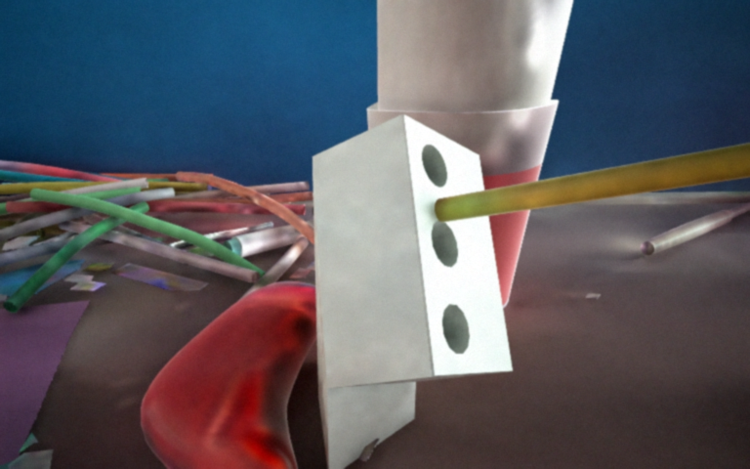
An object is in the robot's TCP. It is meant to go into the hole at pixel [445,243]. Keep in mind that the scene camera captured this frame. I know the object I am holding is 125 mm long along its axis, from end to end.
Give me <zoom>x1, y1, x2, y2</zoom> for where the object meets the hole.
<zoom>390, 100, 580, 290</zoom>
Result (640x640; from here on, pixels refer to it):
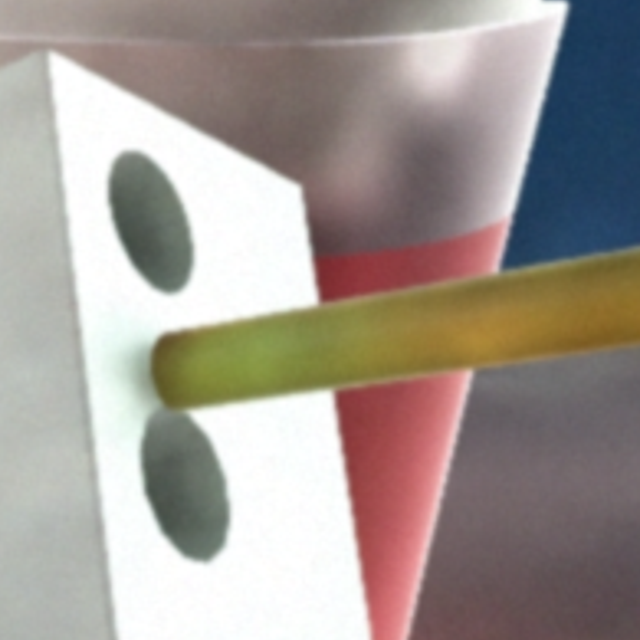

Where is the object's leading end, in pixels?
[171, 372]

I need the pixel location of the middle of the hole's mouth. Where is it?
[186, 484]

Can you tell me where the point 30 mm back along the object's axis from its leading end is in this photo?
[582, 304]

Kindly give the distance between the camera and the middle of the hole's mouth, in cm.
13.4 cm

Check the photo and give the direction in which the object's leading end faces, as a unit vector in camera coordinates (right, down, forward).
[-0.79, 0.12, 0.60]

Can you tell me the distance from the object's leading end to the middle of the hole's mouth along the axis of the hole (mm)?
0.6 mm

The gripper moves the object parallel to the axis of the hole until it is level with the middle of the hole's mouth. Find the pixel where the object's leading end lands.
[164, 374]

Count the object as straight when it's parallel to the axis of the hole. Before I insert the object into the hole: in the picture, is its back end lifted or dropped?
Dropped

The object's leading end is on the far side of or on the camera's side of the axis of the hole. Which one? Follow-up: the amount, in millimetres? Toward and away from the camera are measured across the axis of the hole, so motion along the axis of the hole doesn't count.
Far side, 1.6 mm
